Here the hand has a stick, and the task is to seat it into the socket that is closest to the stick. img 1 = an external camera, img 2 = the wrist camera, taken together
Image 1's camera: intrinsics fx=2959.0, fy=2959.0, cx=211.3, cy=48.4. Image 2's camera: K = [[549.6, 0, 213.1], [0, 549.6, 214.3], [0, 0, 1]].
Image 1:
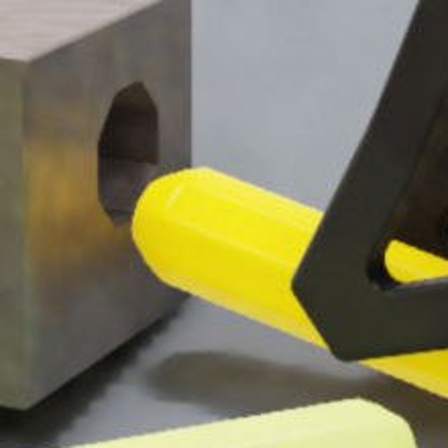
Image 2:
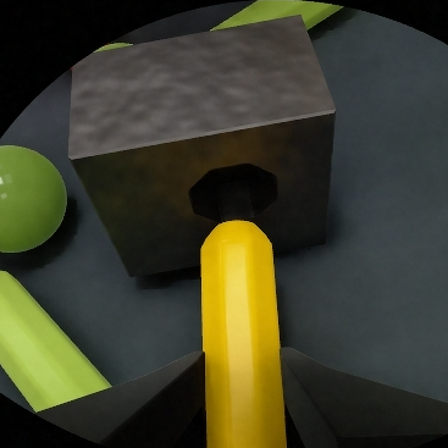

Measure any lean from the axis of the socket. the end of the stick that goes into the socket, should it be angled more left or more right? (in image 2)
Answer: left
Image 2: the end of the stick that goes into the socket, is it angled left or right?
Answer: right
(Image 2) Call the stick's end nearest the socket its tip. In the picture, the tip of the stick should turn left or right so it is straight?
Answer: left
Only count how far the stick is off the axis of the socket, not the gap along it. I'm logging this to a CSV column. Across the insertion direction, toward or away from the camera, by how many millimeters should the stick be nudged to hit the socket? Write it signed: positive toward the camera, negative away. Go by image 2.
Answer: 8.5
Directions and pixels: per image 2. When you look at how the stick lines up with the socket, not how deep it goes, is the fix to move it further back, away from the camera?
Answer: No
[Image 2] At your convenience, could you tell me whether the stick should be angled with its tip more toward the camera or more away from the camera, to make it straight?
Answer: Away
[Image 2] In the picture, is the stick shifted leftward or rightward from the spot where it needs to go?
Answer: It's shifted leftward.
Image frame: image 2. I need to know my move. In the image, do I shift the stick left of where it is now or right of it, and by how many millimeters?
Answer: Right of it, 1.0 mm
